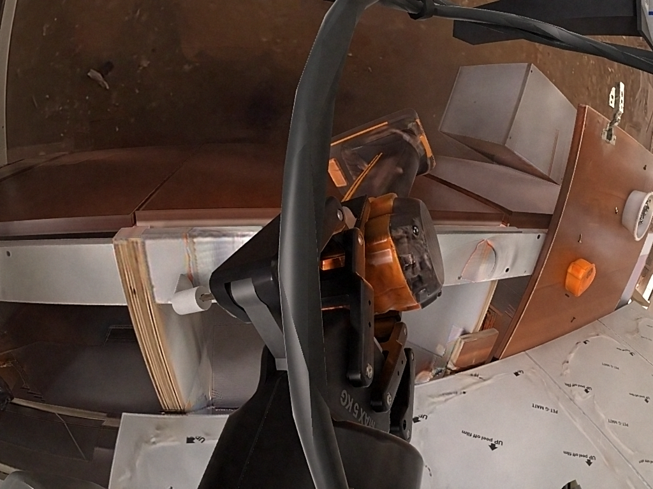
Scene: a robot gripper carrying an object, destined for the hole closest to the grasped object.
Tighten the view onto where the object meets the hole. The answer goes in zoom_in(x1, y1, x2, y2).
zoom_in(150, 260, 250, 360)
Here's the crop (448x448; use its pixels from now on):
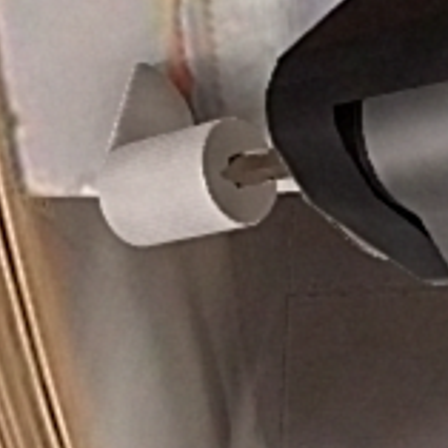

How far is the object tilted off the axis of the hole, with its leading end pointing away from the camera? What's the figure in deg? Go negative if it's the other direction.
7

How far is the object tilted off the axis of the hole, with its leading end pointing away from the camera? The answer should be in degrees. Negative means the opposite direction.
7

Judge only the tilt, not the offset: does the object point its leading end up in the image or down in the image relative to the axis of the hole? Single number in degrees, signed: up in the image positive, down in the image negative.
1

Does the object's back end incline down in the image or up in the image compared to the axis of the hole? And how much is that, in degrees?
down, 1°

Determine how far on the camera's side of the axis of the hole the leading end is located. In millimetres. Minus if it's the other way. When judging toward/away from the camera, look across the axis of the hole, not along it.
8.1

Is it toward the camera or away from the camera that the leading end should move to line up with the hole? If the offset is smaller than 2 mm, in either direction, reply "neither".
away

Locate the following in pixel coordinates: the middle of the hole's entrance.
(240, 171)

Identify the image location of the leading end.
(223, 174)

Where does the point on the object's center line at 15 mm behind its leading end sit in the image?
(271, 164)

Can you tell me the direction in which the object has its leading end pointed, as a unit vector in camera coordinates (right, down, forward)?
[-0.86, 0.25, 0.44]

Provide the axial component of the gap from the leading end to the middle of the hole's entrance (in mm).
3.0 mm

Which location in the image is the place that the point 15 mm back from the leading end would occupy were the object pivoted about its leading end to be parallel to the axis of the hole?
(278, 161)

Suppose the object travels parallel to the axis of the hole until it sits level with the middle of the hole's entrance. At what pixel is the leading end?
(213, 177)

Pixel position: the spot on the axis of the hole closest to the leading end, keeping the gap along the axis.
(251, 168)
